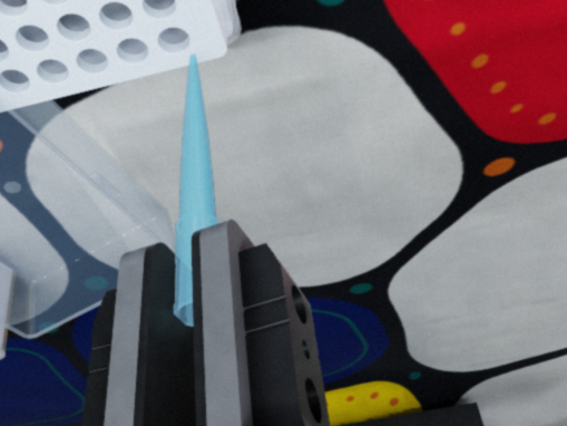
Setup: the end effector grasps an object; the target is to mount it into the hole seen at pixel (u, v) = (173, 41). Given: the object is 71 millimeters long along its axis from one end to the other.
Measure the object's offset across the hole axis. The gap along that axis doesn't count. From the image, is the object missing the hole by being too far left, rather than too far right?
No
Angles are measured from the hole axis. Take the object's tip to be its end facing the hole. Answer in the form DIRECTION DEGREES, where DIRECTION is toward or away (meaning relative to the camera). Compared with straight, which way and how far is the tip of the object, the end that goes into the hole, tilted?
away 2
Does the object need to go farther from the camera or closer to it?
Closer to the camera, by 2.0 mm.
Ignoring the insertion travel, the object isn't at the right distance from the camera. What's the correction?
Bring it closer to the camera.
